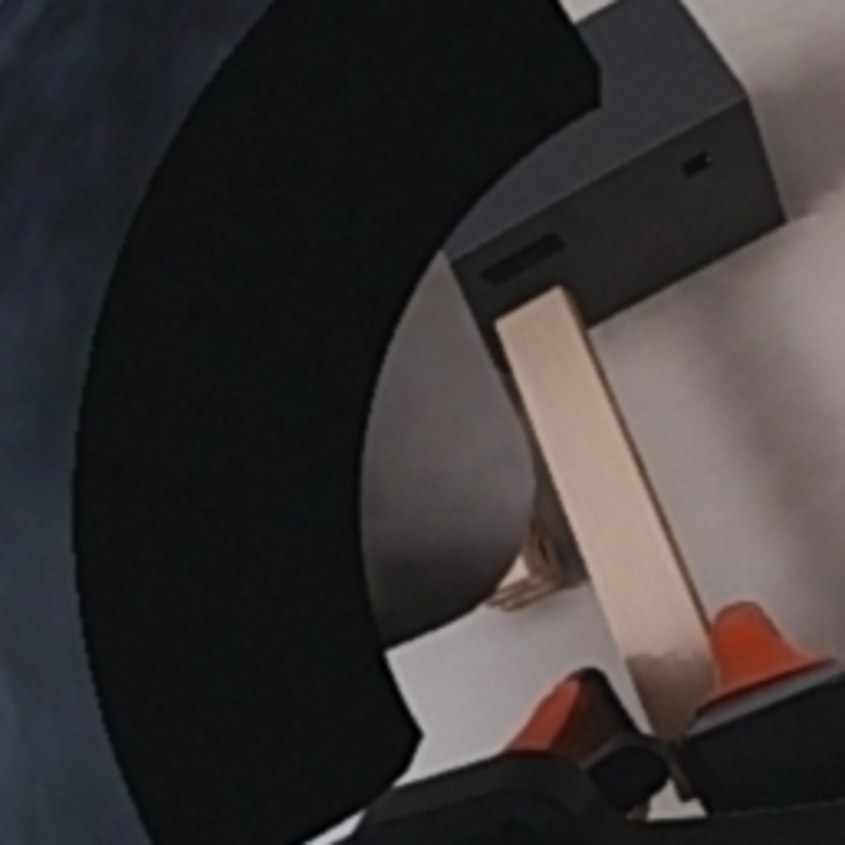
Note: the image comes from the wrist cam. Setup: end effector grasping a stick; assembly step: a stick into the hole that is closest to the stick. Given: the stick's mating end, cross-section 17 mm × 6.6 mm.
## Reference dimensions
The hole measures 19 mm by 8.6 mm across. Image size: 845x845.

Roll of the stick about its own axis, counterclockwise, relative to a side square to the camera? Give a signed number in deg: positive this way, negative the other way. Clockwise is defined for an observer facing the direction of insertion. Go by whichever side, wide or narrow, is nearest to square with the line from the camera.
16

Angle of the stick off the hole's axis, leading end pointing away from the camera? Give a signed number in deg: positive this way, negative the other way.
-1

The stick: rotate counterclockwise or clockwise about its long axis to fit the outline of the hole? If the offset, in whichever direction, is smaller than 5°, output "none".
none

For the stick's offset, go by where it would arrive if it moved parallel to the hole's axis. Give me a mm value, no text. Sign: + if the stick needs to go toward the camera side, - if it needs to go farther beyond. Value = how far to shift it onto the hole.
6.5

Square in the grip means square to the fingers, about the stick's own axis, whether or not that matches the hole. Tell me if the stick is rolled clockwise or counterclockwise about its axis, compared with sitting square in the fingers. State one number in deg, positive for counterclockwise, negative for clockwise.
2
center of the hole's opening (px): (523, 260)
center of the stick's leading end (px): (532, 307)
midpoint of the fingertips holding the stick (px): (681, 673)
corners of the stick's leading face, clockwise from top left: (493, 321), (560, 283), (571, 293), (506, 330)
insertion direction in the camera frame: [-0.34, -0.83, 0.44]
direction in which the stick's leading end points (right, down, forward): [-0.34, -0.84, 0.43]
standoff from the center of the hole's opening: 8.2 mm
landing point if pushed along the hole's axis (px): (520, 277)
